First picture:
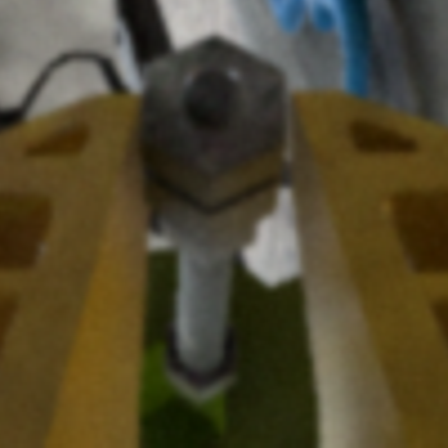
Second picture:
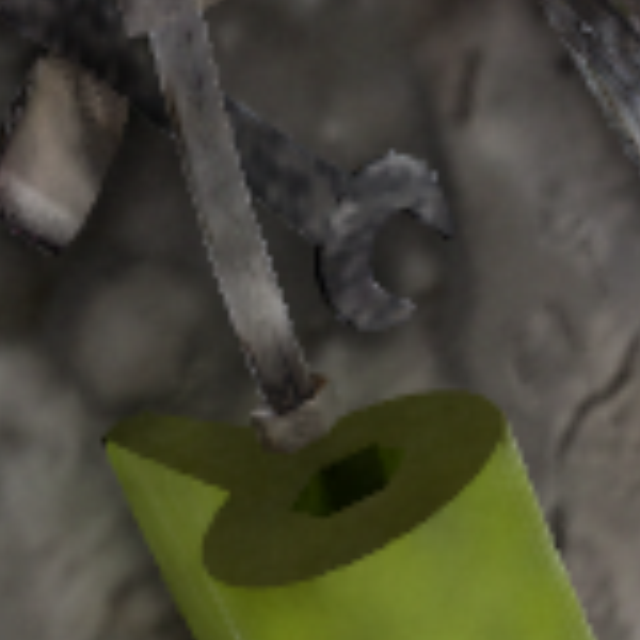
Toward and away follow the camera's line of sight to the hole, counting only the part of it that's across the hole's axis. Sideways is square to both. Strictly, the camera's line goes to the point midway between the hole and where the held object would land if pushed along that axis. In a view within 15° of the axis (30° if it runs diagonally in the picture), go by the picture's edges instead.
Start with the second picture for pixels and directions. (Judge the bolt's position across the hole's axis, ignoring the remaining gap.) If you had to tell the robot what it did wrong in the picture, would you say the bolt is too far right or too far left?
I'd say it's too far left.

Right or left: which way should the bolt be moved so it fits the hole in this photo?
right

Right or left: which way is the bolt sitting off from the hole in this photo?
left
